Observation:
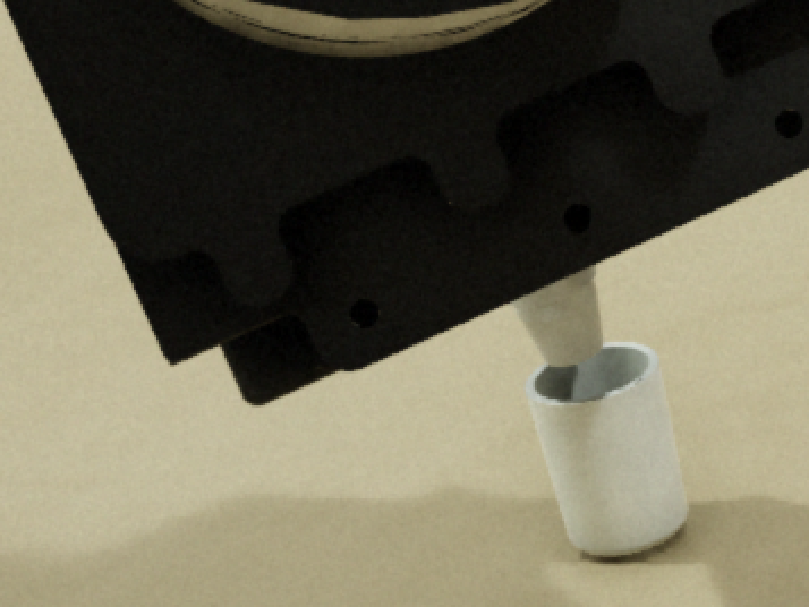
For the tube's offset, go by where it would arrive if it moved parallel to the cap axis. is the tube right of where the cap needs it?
no
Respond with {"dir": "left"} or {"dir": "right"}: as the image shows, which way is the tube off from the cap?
{"dir": "left"}
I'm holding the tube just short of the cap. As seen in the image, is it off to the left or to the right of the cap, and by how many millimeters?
To the left, 1 mm
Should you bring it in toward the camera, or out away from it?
Out away from it
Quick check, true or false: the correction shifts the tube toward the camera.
False
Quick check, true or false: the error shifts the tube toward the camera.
True
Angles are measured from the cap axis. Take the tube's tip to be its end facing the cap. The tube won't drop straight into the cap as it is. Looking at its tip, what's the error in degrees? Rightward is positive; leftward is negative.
+5°
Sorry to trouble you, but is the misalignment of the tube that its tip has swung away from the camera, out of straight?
Yes
